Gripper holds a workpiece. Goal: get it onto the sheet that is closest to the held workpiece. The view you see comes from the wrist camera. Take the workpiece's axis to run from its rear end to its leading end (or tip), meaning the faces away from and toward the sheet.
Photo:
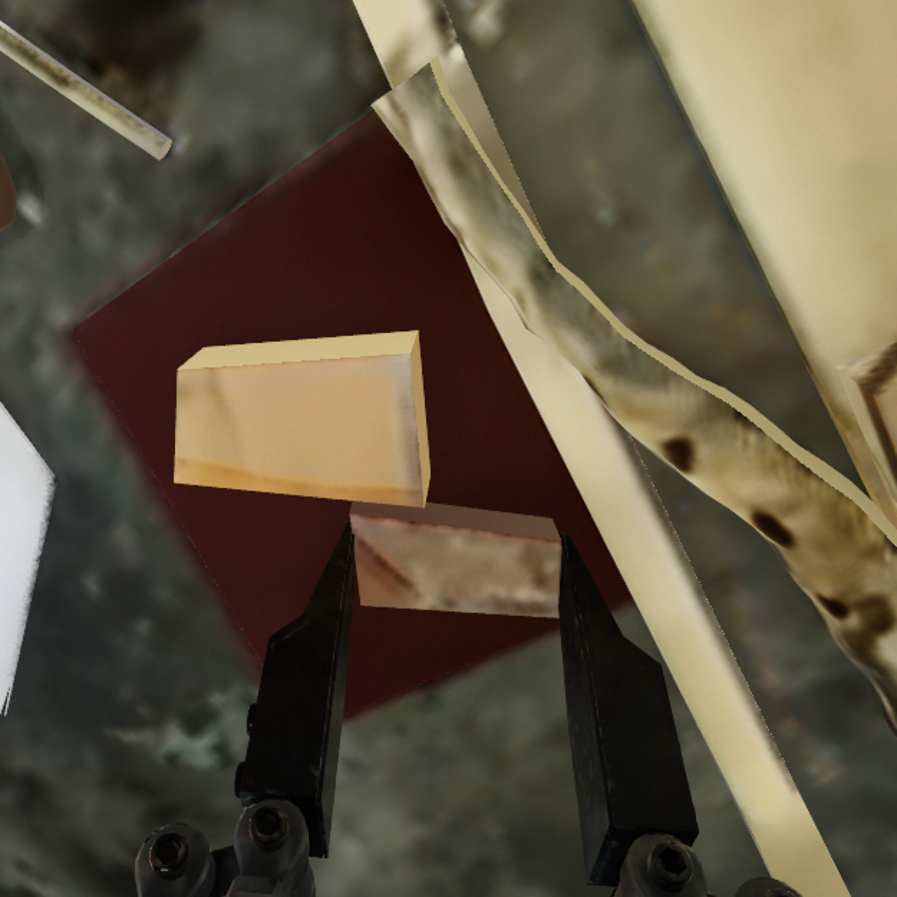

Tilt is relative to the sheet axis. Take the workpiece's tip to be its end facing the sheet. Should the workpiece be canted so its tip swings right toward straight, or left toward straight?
Right
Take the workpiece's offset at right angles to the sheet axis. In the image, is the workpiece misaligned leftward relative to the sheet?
No
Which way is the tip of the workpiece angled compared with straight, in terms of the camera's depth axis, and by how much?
Away from the camera, 9.7°
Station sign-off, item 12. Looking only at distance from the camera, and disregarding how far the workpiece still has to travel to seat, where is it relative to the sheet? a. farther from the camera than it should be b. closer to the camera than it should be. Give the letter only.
a
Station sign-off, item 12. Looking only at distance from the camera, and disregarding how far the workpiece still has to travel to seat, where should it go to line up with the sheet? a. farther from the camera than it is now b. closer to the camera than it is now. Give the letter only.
b
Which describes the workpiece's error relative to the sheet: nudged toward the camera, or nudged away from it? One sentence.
It's nudged away from the camera.
